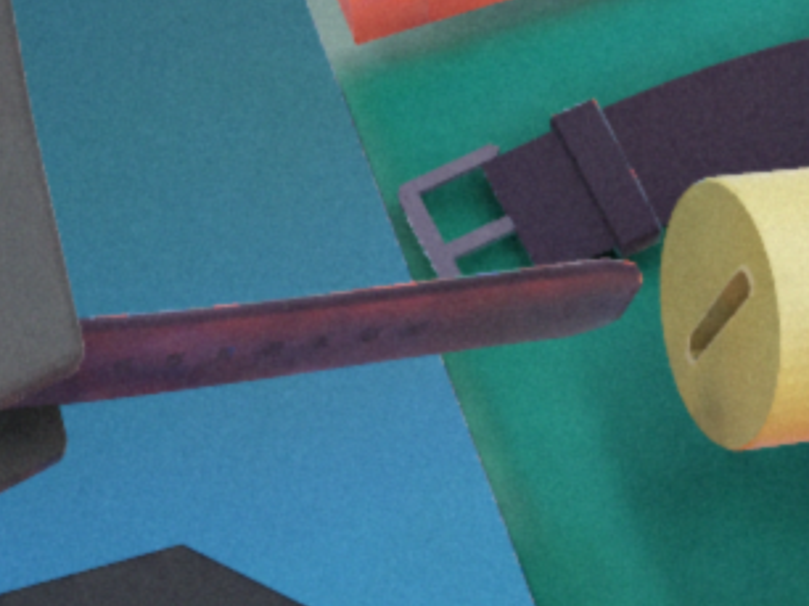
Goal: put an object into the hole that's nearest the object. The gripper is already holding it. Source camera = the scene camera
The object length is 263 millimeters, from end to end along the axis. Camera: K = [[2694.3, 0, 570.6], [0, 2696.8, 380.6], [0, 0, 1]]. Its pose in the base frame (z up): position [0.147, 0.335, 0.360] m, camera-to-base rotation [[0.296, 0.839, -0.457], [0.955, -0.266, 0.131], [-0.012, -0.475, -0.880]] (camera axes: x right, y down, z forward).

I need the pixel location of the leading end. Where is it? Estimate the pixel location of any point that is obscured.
[629, 293]

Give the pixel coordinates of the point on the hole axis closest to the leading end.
[644, 323]

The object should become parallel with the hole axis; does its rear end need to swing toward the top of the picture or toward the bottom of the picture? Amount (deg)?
1.2° down

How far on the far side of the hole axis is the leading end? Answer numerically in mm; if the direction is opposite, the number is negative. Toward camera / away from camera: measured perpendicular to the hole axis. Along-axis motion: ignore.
3.8

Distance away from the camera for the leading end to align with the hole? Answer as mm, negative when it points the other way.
-3.8

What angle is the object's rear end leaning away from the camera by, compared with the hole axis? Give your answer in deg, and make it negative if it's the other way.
1.1

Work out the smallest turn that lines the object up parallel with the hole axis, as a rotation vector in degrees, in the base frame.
[0, 0, 2]

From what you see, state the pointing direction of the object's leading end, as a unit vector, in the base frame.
[0.03, 0.96, -0.29]

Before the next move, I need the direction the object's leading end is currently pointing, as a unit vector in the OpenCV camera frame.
[0.93, -0.09, 0.37]

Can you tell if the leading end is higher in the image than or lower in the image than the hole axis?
higher

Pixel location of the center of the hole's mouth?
[717, 315]

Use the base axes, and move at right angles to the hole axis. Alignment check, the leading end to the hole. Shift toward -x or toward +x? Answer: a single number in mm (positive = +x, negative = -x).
5.5

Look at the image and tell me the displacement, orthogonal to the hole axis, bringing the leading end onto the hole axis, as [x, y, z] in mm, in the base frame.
[5.5, 0.3, 1.1]

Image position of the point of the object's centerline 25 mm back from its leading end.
[452, 309]

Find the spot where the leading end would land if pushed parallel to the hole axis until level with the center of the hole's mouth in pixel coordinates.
[701, 285]

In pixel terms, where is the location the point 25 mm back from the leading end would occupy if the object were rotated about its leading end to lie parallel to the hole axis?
[454, 313]

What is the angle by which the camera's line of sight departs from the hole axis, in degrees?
64.2
